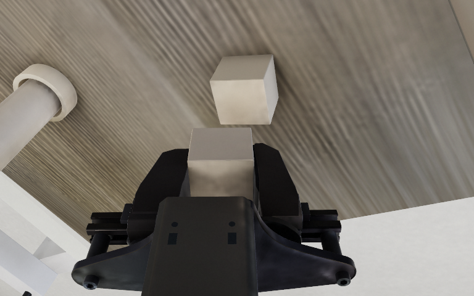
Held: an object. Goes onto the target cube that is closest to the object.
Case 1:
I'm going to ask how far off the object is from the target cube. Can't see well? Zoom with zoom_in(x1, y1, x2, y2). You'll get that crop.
zoom_in(150, 40, 310, 200)
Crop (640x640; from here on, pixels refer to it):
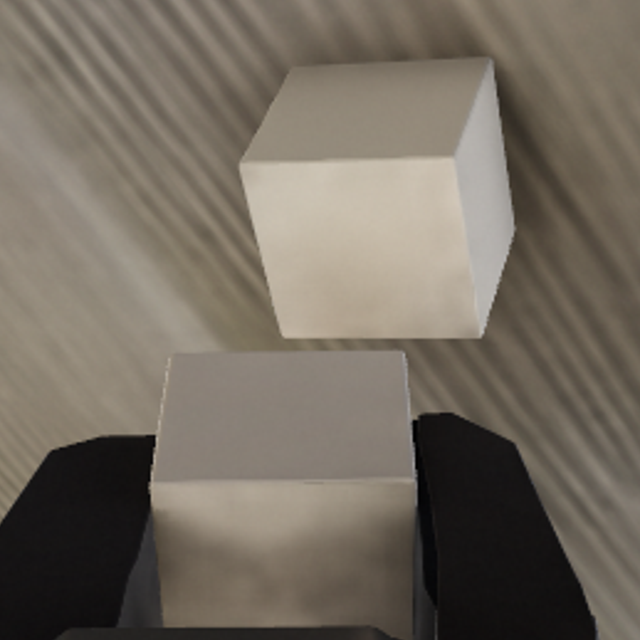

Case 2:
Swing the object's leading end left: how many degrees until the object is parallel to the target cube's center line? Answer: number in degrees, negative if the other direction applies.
-12

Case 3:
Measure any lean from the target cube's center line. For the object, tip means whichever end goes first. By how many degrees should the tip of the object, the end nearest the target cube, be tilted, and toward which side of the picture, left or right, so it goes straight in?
12° to the right

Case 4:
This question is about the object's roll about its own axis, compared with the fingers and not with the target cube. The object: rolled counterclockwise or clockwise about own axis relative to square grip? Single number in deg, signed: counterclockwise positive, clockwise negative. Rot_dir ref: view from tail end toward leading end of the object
0

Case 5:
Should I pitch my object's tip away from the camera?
No.

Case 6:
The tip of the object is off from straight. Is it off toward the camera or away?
away

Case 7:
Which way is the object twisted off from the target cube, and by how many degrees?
Clockwise, 9°

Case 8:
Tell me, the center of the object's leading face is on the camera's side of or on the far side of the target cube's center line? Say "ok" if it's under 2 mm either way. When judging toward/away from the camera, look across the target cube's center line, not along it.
Far side

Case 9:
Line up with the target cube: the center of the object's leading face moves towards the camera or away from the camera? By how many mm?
9.1 mm towards

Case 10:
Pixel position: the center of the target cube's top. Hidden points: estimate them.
(361, 255)

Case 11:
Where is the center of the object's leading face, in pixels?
(290, 449)

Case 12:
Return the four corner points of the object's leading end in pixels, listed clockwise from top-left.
(168, 350), (405, 347), (402, 540), (184, 543)

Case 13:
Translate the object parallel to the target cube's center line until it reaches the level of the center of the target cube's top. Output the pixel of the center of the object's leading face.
(351, 305)
